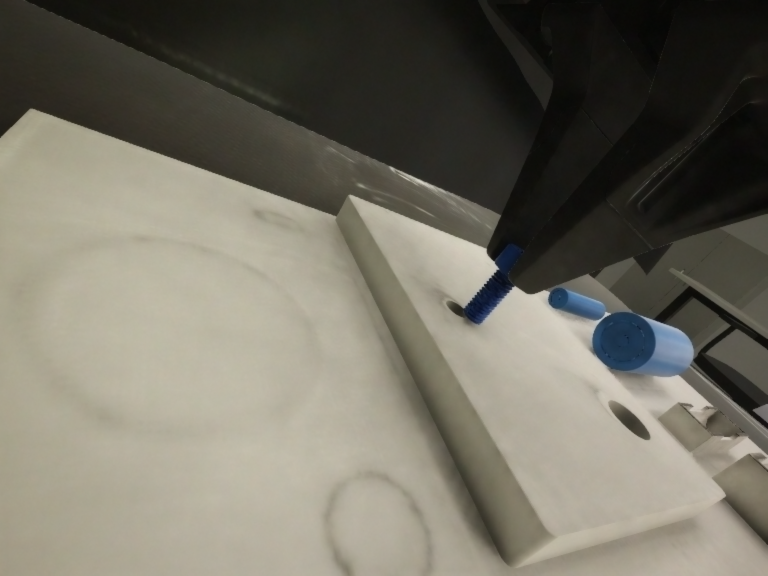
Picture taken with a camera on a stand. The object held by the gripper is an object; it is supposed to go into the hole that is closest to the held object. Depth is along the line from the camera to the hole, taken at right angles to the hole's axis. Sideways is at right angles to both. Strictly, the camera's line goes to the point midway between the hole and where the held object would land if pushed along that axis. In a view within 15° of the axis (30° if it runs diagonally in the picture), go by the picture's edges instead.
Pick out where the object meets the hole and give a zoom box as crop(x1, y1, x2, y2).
crop(410, 250, 530, 370)
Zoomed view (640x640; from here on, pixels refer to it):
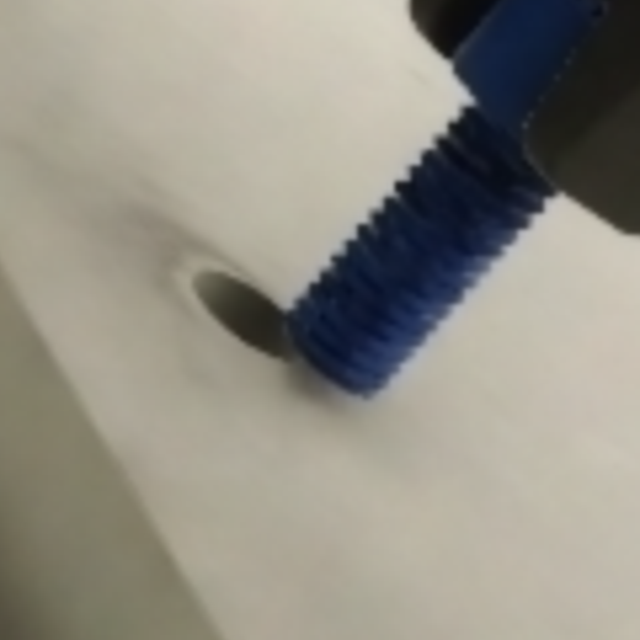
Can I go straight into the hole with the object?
No. Swing the object's rear end 2 degrees left and 3 degrees closer to the camera, pivoting on its lower end. Move the object 5.7 mm left and 1.6 mm farther from the camera. Then push it straight in.
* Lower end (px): (328, 357)
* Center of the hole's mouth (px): (250, 313)
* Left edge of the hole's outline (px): (197, 272)
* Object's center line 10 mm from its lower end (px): (426, 245)
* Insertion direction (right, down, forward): [-0.49, 0.76, 0.43]
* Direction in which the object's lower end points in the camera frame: [-0.54, 0.75, 0.39]
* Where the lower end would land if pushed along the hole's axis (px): (314, 373)
